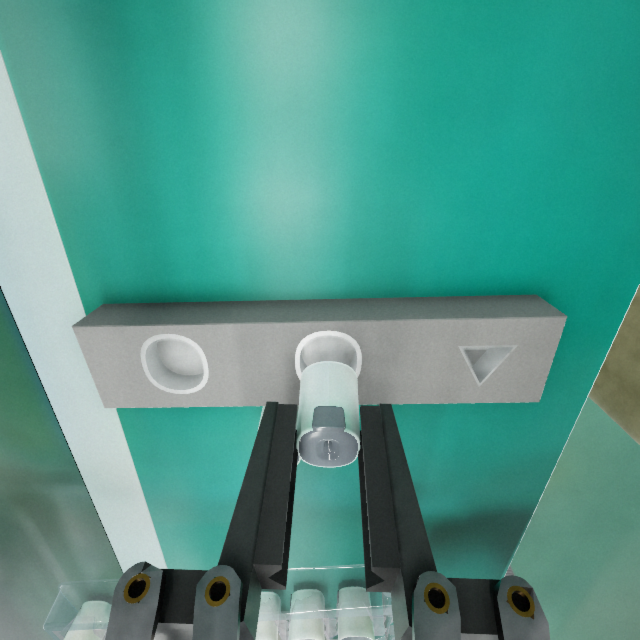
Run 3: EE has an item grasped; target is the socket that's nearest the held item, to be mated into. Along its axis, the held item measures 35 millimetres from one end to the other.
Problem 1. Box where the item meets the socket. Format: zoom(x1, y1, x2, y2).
zoom(240, 290, 430, 480)
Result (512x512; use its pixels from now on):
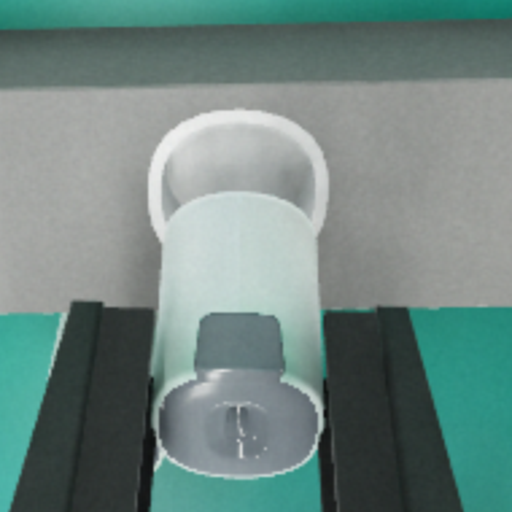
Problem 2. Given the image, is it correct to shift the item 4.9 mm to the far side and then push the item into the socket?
Not yet. That move goes the wrong way. Swing the item's rear end 11° to the near side, pivoting on its leading end. Move the item 4.9 mm to the near side. Then slide it straight in.
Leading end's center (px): [239, 250]
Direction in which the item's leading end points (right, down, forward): [0.03, -0.61, 0.79]
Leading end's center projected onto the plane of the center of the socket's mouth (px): [238, 217]
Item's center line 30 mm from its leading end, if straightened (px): [241, 373]
